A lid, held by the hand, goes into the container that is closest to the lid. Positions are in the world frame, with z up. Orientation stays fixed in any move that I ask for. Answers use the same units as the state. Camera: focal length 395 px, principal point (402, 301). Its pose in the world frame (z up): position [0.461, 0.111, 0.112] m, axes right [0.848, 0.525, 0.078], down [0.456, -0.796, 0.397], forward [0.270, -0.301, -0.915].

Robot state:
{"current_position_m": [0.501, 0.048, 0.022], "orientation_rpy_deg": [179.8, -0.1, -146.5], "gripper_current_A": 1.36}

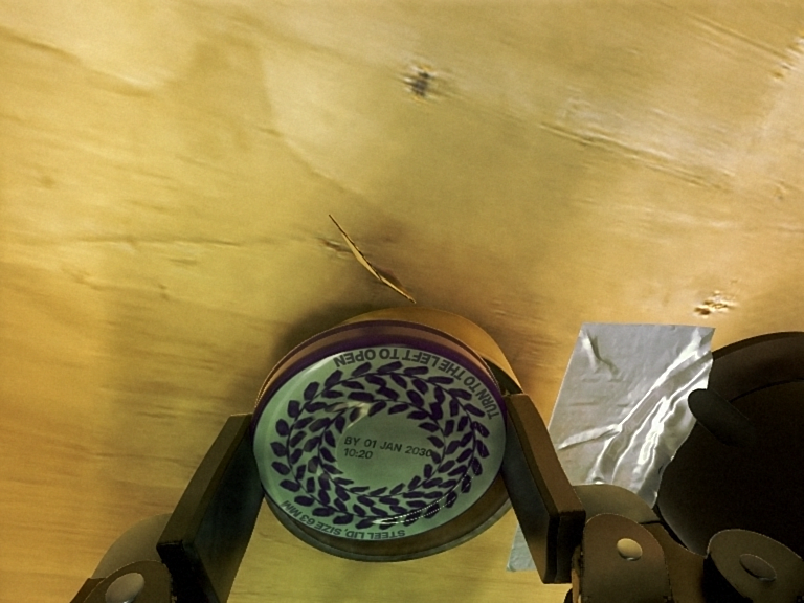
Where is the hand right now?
[0.501, 0.048, 0.022]

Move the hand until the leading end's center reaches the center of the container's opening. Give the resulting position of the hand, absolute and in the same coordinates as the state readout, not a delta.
[0.514, 0.037, 0.019]
